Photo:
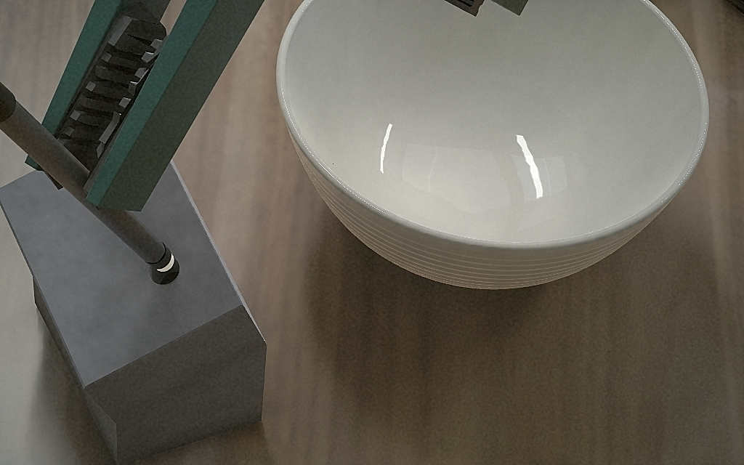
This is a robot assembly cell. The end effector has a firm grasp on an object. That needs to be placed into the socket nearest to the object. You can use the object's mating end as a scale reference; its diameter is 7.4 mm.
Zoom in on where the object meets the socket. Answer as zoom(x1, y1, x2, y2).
zoom(110, 210, 210, 310)
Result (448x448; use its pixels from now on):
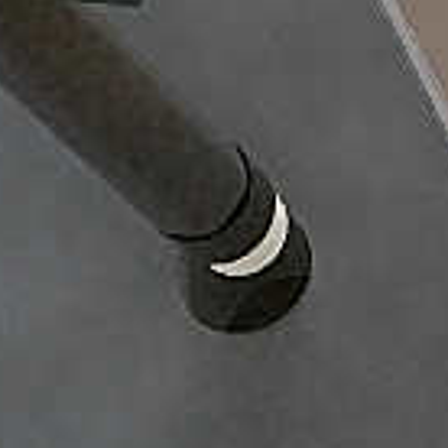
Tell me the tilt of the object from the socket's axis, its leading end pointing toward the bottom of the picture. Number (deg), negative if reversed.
-5
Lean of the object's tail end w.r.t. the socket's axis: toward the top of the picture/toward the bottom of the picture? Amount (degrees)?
down, 5 degrees
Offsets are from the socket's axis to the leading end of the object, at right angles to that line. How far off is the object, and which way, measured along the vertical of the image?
1.5 mm toward the top
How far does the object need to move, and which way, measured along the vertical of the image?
1.5 mm toward the bottom
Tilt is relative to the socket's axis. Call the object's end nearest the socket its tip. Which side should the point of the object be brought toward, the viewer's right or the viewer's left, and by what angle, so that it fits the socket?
The viewer's left, 4°
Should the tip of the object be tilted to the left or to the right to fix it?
The tip should be tilted to the left.
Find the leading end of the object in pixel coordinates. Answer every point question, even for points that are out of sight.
(244, 232)
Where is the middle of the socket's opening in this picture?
(243, 267)
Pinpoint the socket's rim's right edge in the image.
(312, 264)
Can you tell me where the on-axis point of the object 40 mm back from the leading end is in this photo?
(37, 37)
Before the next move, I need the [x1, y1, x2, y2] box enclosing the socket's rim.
[175, 203, 312, 333]
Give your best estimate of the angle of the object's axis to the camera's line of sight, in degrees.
25 degrees
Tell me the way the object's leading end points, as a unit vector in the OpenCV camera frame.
[0.21, 0.31, 0.93]
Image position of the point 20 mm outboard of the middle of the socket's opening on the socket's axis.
(164, 149)
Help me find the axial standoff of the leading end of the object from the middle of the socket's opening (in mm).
2.2 mm
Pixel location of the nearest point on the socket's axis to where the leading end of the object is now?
(234, 255)
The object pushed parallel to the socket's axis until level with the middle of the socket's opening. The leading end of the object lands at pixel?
(253, 245)
